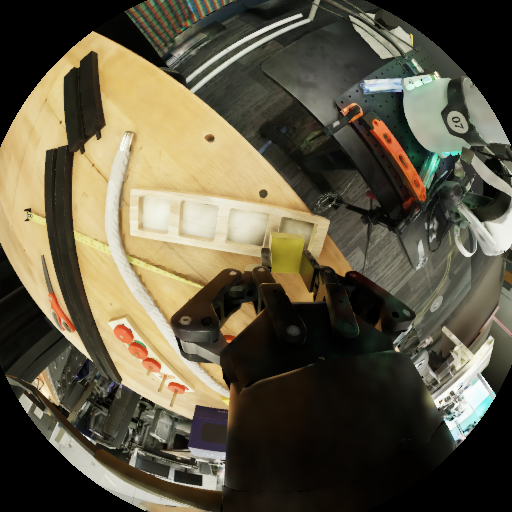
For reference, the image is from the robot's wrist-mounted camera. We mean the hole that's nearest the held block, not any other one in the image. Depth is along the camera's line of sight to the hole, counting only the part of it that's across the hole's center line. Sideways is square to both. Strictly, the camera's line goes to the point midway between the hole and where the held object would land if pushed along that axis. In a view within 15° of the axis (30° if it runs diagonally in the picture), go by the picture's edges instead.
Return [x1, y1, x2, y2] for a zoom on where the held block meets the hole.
[220, 200, 340, 320]
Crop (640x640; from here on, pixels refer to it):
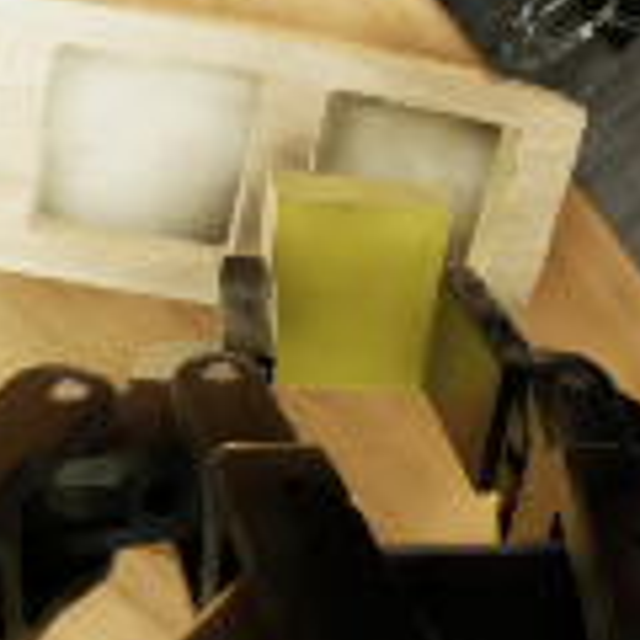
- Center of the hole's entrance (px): x=405, y=204
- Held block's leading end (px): x=337, y=265
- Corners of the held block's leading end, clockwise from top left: x=267, y=169, x=428, y=182, x=401, y=353, x=248, y=345
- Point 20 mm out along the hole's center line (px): x=430, y=238

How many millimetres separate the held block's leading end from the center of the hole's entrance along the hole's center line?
Unclear at this size: about 8 to 28 mm. A closer look would help.
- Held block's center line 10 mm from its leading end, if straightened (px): x=347, y=286
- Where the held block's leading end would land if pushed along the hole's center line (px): x=323, y=231

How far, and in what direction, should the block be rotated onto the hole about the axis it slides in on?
7 degrees clockwise

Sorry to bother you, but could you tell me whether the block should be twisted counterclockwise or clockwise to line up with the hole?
Clockwise

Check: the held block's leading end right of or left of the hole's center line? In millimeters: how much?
Left, 16.2 mm

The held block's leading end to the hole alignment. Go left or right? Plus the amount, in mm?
Right, 16.2 mm
